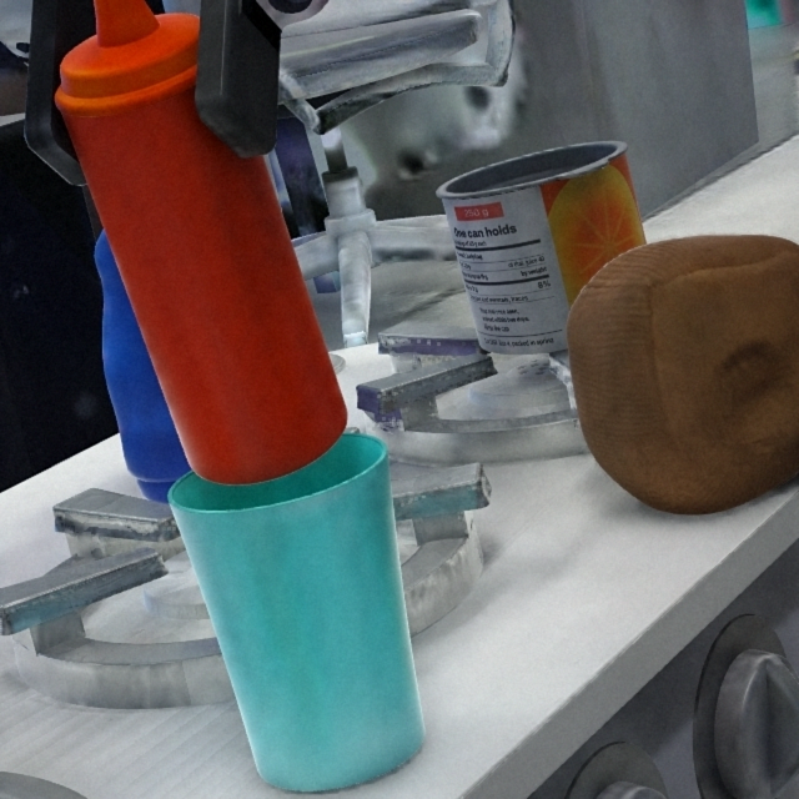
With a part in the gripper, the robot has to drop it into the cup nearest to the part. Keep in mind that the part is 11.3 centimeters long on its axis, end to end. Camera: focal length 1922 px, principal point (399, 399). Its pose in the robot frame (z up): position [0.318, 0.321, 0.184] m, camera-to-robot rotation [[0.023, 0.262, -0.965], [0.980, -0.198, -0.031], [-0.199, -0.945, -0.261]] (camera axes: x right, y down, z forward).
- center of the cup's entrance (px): (277, 470)
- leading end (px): (269, 439)
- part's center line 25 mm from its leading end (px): (234, 340)
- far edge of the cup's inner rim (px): (270, 442)
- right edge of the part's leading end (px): (348, 413)
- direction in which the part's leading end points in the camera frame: [0.25, 0.83, 0.50]
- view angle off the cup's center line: 74°
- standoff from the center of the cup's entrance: 7.2 mm
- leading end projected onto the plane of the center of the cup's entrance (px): (276, 470)
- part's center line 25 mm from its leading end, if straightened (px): (243, 327)
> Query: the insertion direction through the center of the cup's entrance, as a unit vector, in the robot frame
[0.00, 0.00, -1.00]
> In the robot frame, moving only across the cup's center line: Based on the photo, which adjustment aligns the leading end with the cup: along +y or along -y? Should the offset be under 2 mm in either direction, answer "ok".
ok
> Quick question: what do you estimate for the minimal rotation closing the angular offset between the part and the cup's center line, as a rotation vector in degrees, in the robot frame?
[-4, -15, 0]
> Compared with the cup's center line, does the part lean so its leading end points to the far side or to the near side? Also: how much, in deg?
14° to the far side
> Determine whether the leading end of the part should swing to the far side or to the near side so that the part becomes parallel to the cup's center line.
near side
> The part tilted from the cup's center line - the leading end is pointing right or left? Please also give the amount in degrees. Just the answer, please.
6° right
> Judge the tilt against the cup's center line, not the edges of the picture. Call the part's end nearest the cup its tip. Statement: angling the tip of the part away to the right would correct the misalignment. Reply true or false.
false
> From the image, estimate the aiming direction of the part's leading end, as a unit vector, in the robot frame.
[-0.25, 0.07, -0.96]
